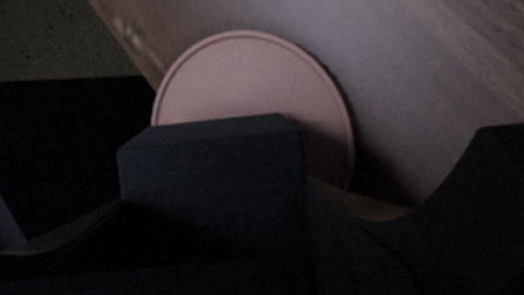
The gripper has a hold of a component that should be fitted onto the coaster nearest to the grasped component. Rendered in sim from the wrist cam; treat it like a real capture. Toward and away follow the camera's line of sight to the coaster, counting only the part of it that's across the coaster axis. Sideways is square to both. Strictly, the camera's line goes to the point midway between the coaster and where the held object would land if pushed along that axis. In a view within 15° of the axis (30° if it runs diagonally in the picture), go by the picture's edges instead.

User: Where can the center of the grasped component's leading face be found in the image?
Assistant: (220, 183)
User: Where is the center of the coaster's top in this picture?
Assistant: (241, 140)
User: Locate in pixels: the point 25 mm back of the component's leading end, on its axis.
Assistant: (219, 202)
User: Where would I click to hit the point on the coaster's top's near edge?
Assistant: (335, 96)
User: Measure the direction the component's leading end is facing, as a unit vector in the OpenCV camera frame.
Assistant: [0.04, 0.00, 1.00]
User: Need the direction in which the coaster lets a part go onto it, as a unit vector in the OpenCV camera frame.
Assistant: [0.48, -0.02, 0.87]
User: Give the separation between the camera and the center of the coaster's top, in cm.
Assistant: 19.6 cm
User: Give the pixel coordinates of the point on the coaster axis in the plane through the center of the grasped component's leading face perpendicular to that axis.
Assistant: (224, 146)
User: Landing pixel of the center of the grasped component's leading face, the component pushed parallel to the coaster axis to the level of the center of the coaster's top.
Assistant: (237, 174)
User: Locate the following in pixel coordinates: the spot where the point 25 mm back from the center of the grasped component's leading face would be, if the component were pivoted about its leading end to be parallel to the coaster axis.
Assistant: (187, 200)
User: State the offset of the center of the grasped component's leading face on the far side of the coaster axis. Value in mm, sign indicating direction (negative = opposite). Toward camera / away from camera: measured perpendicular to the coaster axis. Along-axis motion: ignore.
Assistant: 8
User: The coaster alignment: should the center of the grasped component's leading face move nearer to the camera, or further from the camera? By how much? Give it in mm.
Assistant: 8 mm nearer
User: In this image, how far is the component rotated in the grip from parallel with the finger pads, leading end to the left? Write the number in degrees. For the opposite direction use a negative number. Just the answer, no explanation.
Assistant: -1
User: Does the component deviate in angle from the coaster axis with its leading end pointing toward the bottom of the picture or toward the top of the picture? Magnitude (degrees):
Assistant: 11 degrees up
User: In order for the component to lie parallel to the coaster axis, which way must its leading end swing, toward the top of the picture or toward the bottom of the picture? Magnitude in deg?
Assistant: 11 degrees down
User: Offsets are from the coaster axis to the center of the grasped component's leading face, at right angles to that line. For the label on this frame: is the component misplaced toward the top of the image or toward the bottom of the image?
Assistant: Bottom
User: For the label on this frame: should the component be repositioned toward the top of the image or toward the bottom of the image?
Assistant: Top
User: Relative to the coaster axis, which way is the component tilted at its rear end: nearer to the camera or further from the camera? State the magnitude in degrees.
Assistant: 25 degrees nearer
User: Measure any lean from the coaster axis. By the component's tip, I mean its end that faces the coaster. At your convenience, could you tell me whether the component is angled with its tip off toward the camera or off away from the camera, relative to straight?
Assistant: Away
